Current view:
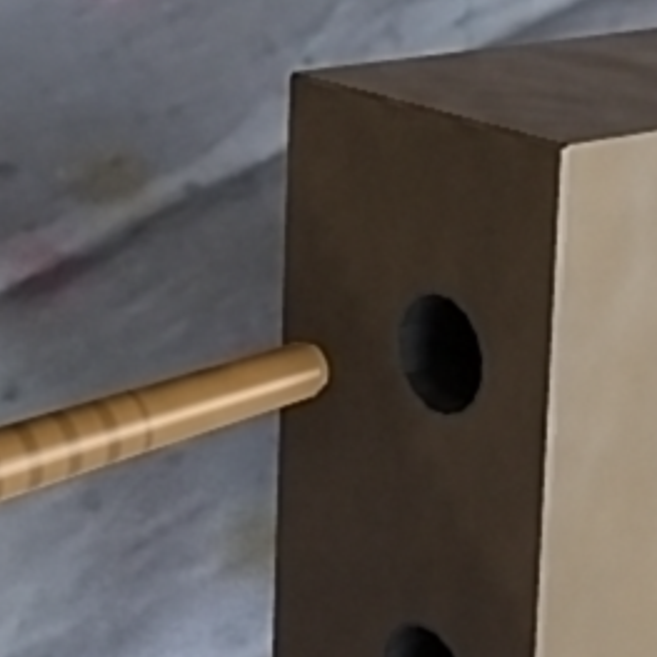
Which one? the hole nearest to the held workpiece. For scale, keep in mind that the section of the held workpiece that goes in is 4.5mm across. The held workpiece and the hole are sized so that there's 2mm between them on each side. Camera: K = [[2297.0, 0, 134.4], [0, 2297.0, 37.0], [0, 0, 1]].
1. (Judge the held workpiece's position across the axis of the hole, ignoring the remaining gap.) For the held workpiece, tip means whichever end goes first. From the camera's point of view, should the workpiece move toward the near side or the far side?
Toward the far side.
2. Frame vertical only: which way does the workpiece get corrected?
Toward the bottom
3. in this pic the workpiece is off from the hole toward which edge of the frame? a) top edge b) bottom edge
a
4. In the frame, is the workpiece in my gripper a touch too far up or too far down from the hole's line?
up
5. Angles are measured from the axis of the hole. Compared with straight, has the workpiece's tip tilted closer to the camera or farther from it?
Closer to the camera.
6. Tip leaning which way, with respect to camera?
Toward the camera.
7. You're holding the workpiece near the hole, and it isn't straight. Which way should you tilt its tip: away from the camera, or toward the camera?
away
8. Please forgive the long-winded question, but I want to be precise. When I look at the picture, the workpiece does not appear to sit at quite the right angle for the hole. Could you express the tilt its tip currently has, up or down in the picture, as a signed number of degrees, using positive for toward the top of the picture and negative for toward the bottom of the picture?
+4°
